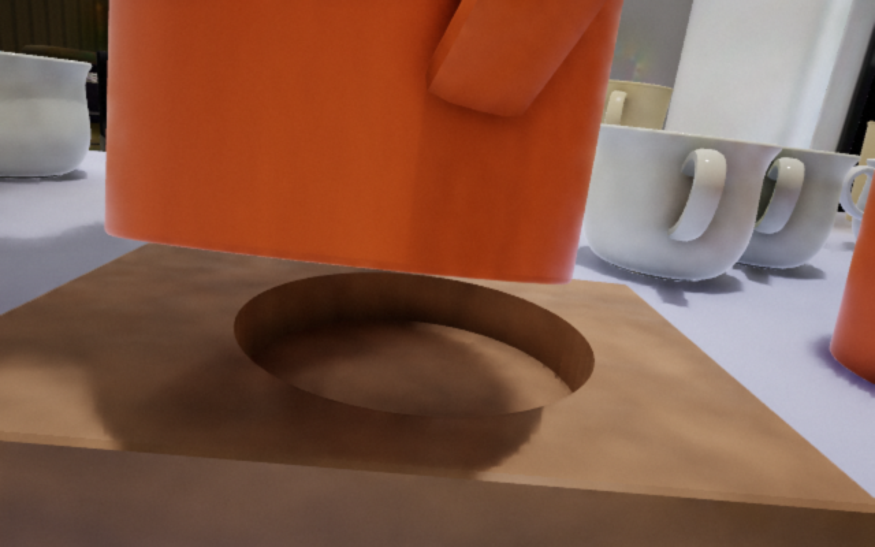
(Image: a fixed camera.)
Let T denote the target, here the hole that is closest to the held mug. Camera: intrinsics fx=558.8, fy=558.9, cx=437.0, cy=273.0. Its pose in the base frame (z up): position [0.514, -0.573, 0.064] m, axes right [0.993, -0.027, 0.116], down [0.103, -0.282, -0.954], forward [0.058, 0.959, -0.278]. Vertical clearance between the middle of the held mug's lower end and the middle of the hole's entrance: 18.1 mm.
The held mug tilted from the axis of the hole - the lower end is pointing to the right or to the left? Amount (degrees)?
left, 1°
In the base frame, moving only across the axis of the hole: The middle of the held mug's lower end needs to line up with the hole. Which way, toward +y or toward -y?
+y
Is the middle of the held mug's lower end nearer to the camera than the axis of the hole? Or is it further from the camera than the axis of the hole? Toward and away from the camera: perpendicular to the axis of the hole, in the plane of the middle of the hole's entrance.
nearer
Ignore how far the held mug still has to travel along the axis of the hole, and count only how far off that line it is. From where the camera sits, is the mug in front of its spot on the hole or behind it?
in front
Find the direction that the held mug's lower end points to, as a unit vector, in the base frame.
[-0.01, -0.25, -0.97]
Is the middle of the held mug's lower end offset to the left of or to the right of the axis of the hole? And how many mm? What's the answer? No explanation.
left, 13 mm
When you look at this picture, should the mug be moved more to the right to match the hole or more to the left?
right
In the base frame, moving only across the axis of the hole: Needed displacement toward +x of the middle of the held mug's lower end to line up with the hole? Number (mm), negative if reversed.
12
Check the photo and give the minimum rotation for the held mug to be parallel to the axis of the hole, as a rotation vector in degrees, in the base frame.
[14, 0, 0]
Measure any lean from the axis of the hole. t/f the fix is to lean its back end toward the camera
true
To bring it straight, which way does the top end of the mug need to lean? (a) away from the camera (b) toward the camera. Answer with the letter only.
b
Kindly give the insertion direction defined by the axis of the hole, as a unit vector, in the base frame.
[0.00, 0.00, -1.00]
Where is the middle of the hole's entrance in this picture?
(417, 324)
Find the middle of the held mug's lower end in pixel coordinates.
(352, 259)
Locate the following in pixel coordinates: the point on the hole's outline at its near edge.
(422, 415)
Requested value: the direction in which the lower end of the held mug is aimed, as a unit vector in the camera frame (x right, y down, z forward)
[-0.11, 0.99, 0.03]
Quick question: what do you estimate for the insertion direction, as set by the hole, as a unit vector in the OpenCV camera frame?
[-0.12, 0.95, 0.28]
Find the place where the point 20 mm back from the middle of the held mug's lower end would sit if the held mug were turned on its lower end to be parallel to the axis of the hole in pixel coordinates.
(362, 129)
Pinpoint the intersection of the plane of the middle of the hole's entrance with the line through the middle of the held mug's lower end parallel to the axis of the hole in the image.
(344, 363)
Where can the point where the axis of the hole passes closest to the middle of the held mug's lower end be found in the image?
(427, 238)
